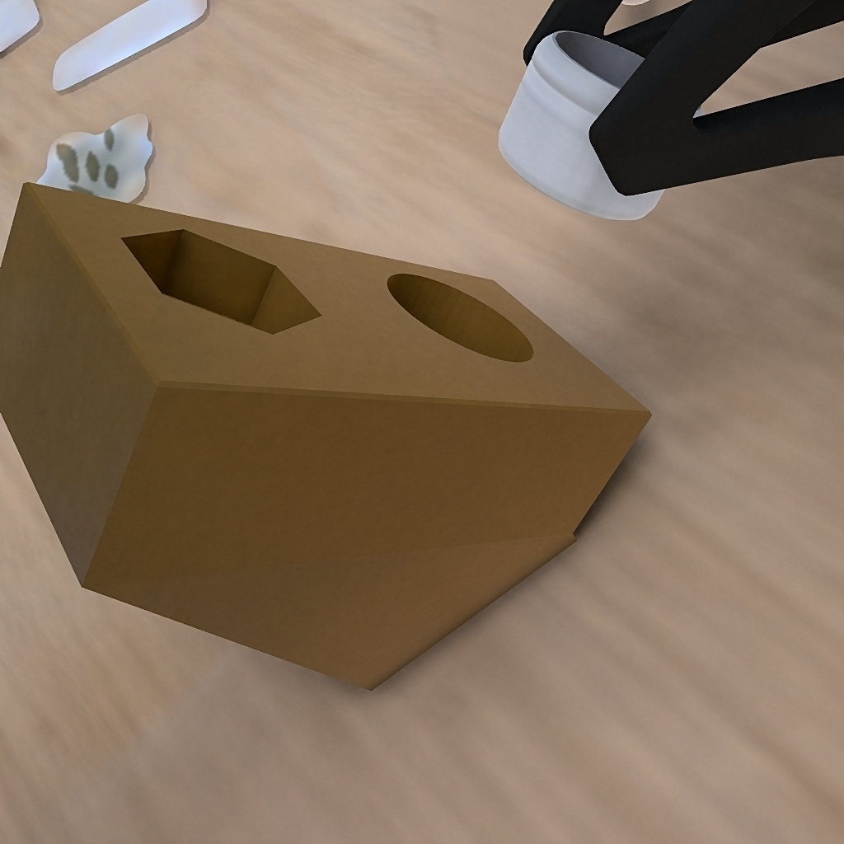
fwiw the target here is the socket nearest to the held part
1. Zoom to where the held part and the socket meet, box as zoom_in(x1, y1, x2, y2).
zoom_in(270, 0, 770, 500)
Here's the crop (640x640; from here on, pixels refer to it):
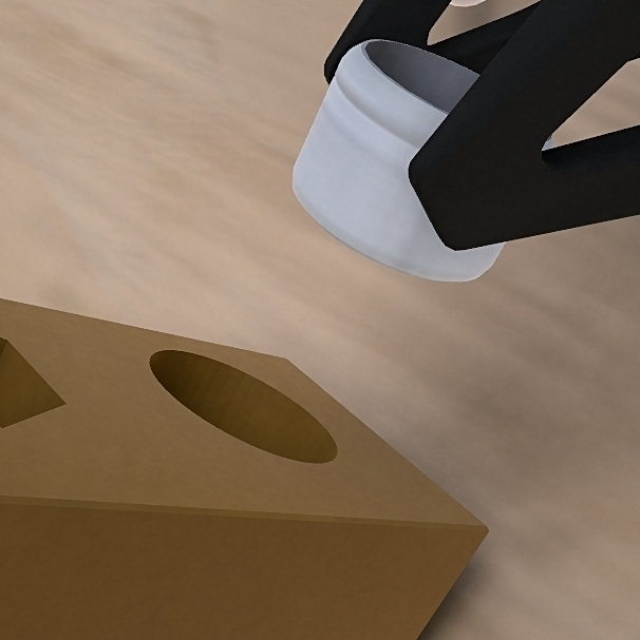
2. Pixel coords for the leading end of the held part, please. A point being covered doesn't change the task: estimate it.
(386, 228)
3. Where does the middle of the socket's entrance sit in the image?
(244, 404)
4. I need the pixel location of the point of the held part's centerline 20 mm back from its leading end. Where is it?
(451, 100)
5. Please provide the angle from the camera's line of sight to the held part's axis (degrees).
71°
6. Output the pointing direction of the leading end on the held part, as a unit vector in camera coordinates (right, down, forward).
[-0.35, 0.72, 0.61]
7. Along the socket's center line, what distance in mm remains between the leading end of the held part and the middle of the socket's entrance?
36.0 mm
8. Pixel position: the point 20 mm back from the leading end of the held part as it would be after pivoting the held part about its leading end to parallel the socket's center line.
(457, 99)
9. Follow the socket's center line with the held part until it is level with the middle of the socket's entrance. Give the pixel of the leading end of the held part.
(274, 431)
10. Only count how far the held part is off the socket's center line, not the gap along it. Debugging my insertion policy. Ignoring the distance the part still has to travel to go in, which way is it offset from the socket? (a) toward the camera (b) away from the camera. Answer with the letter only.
a
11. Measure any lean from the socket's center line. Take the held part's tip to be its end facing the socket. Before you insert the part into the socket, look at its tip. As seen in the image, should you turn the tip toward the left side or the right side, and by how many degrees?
The left side, 2 degrees
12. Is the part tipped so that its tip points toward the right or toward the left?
Its tip points toward the right.
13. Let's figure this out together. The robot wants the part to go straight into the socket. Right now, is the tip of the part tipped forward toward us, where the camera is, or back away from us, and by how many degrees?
Back away from us, 13 degrees.
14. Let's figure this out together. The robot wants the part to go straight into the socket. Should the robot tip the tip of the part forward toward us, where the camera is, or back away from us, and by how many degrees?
Forward toward us, 13 degrees.
